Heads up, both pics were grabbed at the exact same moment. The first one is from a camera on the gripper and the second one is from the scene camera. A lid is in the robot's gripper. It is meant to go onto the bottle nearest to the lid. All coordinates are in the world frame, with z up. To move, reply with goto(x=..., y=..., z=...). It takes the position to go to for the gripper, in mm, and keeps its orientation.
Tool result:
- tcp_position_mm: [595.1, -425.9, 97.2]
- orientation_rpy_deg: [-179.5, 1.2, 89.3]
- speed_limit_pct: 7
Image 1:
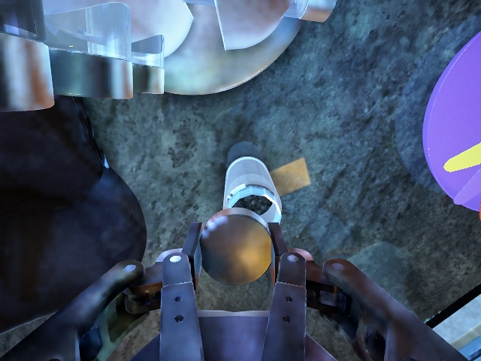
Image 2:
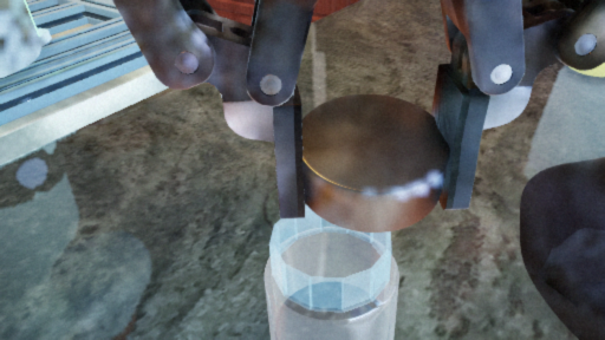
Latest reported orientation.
[-179.5, 1.2, 89.3]
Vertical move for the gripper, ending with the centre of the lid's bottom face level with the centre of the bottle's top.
goto(x=595.1, y=-425.9, z=81.4)
